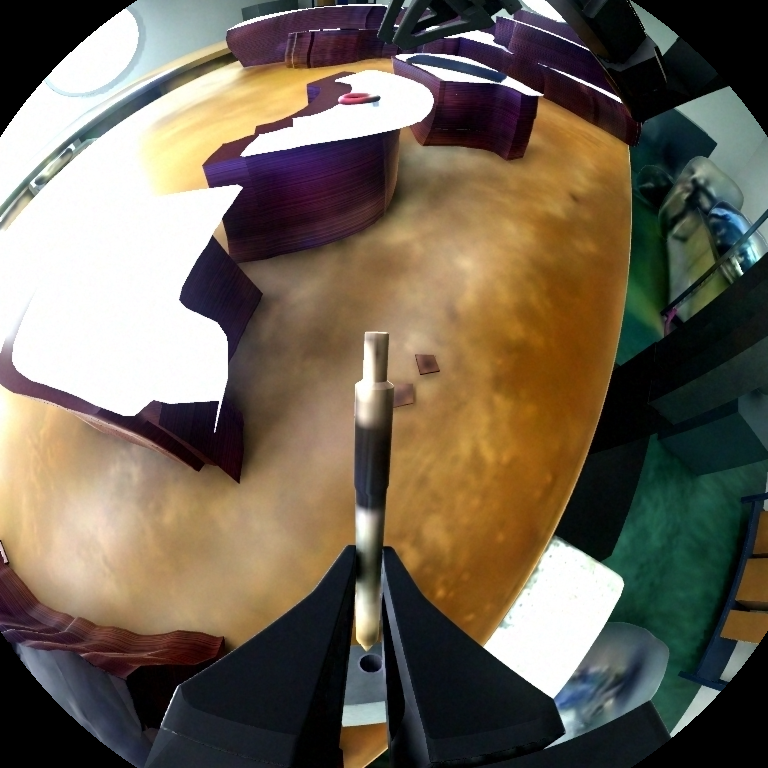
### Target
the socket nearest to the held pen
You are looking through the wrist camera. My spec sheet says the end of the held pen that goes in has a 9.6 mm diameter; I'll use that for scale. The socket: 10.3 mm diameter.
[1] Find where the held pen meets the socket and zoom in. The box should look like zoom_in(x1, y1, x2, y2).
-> zoom_in(330, 610, 430, 710)
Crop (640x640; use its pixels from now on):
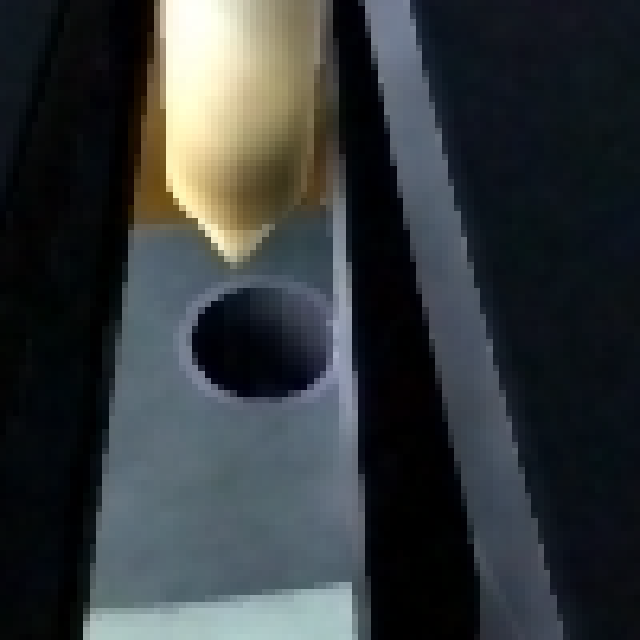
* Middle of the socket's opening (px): (263, 342)
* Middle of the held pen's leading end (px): (235, 259)
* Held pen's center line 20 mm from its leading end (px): (238, 127)
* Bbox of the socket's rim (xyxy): [190, 286, 335, 399]
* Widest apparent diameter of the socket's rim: 145 px
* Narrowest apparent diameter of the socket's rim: 112 px
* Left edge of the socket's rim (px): (189, 340)
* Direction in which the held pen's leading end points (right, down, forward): [-0.04, 0.97, 0.22]
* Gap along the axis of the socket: 2.5 mm
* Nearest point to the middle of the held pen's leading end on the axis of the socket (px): (263, 328)
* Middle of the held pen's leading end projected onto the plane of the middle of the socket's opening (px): (235, 274)
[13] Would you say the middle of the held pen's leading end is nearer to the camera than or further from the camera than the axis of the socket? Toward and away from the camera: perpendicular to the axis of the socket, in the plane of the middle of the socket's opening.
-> Further
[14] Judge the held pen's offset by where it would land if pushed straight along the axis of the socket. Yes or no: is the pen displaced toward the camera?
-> No
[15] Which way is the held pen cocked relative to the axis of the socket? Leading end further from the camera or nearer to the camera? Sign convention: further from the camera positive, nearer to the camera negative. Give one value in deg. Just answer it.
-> 0
